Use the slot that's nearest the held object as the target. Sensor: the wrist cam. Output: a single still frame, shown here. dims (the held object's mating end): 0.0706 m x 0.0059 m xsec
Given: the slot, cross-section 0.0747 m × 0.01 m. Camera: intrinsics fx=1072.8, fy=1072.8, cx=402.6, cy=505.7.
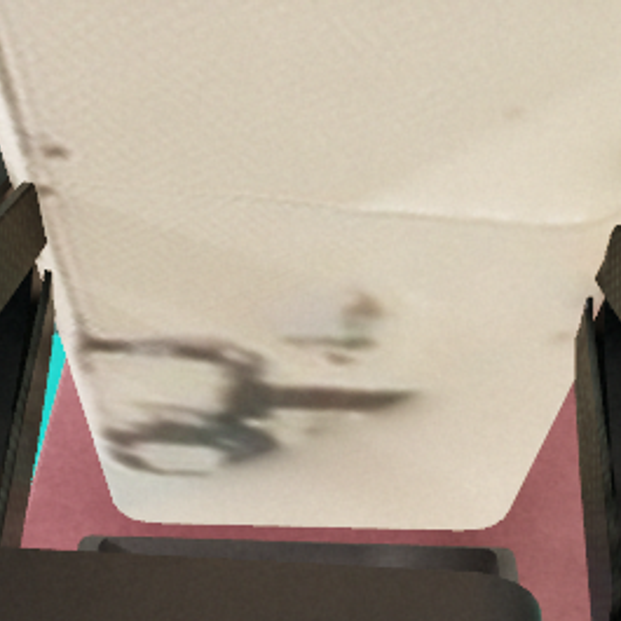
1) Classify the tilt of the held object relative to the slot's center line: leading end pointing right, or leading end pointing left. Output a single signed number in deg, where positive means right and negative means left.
-1

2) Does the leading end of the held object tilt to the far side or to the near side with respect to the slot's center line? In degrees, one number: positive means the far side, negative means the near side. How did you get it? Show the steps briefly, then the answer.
Leading end at (313, 514)
50 mm back along its center line: (330, 360)
If it were straight, that would be at (327, 285)
The difference has a component of 61.9 px to the near side
At about 4.07 px/mm, that's 61.9 / 4.07 = 15.2 mm
Its rear end leans asin(15.2 / 50) = 18° that way, so its leading end points to the far side
Final answer: 18

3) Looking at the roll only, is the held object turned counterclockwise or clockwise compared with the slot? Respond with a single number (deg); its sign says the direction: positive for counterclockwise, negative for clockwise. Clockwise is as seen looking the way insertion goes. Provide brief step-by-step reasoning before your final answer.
Across its leading end, its midline runs from (136, 510) to (484, 518)
Matched to the slot, that would run from (136, 508) to (485, 521)
So it's rolled about 1° counterclockwise
Final answer: 1

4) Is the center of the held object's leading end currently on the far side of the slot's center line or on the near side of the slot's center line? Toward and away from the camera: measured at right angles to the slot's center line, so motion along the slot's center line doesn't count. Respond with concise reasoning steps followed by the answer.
Leading end at (313, 514), slot at (301, 562)
Gap along the axis ≈ 8.5 mm
Pushed straight in, it lands at (312, 546)
Its miss has a component of 17.5 px to the far side
Scale that way ≈ 3.98 px/mm
Offset = 17.5 / 3.98 = 4.4 mm
Final answer: far side

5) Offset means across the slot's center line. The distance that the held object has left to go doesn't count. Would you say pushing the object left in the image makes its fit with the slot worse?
No

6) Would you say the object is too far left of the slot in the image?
No
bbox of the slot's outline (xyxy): [91, 537, 501, 588]
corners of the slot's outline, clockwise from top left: (99, 537), (495, 548), (501, 588), (91, 578)
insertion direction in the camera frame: [-0.10, 0.70, 0.71]
